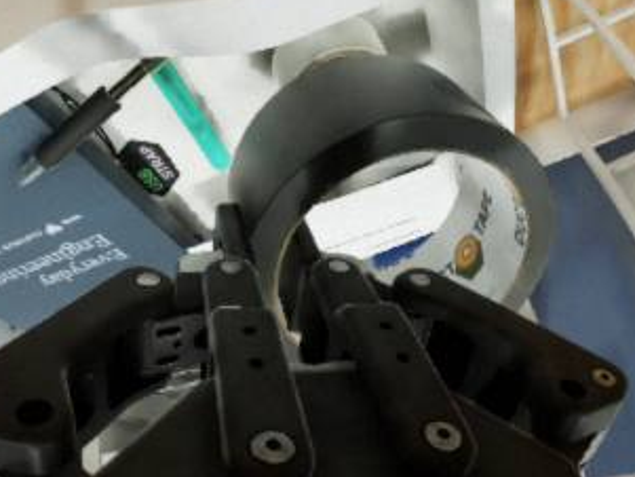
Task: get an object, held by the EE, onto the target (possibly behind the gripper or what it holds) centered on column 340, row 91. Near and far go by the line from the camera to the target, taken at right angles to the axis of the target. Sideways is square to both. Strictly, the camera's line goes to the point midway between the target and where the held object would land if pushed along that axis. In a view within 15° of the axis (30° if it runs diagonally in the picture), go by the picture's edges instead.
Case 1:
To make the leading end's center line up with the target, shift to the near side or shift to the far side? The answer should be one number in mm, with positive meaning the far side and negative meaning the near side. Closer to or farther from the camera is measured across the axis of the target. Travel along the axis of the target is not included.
5.3
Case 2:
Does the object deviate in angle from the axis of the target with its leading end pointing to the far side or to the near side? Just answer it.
Far side
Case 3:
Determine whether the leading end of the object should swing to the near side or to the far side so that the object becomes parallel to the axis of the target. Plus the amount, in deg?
24 degrees to the near side
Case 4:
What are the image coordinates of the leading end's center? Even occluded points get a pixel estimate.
(363, 185)
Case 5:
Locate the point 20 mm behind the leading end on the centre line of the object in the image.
(380, 217)
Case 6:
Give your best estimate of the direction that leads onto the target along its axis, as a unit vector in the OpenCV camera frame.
[-0.12, -0.83, 0.54]
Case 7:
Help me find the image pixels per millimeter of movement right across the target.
2.4
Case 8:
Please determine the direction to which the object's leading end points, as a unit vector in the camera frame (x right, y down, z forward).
[-0.01, -0.54, 0.84]
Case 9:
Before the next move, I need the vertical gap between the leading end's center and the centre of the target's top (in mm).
48.4
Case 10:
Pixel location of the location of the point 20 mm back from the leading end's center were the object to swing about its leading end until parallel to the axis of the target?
(380, 234)
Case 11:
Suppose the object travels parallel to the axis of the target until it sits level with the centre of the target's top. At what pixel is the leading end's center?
(327, 88)
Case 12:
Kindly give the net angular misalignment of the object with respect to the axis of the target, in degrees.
25
